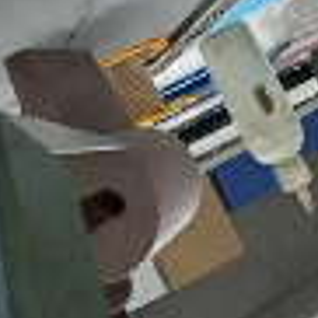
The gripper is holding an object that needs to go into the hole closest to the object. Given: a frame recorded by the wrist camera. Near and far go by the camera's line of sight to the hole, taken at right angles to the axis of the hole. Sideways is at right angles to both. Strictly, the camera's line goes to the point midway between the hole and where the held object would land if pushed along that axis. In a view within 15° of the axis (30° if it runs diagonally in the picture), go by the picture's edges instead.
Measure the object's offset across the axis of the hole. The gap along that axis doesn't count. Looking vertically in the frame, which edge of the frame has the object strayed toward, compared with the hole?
The top edge
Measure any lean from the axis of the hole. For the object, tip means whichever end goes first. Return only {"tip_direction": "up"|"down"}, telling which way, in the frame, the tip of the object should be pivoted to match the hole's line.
{"tip_direction": "up"}
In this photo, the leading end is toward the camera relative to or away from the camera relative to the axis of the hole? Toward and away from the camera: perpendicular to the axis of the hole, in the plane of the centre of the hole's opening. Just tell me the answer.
toward
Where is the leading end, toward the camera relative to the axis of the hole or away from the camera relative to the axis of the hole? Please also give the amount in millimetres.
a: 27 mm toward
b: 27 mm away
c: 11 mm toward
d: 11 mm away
c
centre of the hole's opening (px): (88, 215)
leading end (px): (100, 163)
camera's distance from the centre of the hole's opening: 21.5 cm
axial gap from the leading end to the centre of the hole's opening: 4 mm
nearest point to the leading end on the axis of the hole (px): (83, 218)
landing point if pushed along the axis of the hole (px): (105, 161)
